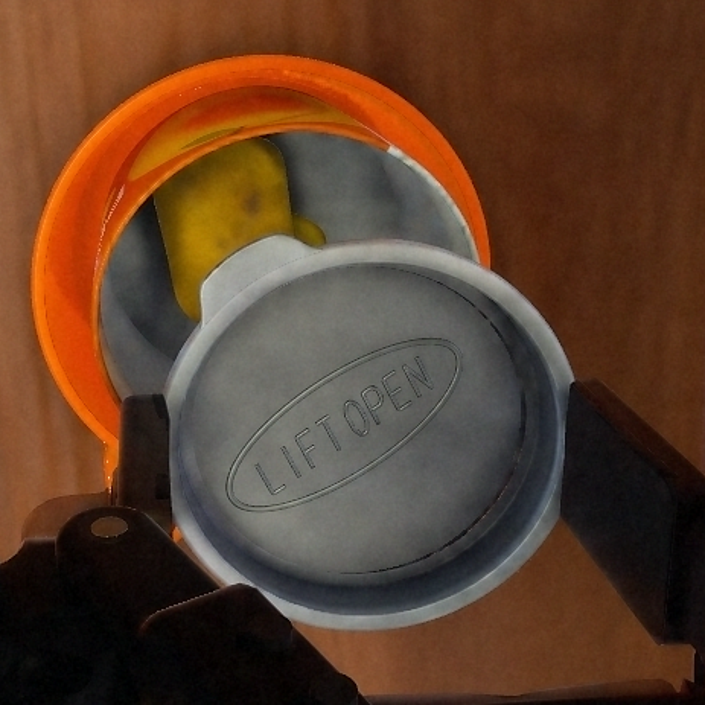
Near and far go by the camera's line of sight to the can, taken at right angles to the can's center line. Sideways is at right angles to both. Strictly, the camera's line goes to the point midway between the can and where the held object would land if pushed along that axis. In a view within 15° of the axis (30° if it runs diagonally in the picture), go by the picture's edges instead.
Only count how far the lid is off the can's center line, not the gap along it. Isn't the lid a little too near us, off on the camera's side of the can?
No
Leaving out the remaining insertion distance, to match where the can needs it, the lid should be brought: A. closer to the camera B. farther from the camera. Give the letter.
A
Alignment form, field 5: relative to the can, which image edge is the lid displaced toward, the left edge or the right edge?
Right edge
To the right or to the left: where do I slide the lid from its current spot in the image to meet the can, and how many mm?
To the left, 2.4 mm
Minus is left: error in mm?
2.4 mm
